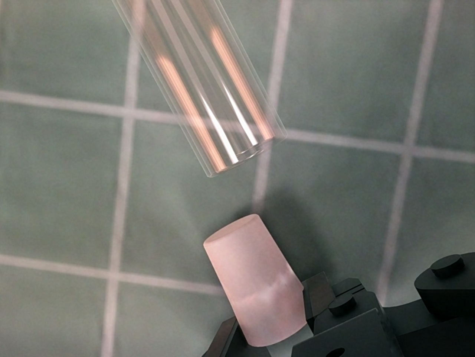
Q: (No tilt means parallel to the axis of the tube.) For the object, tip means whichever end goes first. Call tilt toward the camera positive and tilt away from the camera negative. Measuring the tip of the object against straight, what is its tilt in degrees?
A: -4°
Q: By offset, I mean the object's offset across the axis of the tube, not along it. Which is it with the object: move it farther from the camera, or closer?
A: Move it closer to the camera, 14 mm.
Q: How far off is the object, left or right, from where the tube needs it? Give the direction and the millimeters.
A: 12 mm left
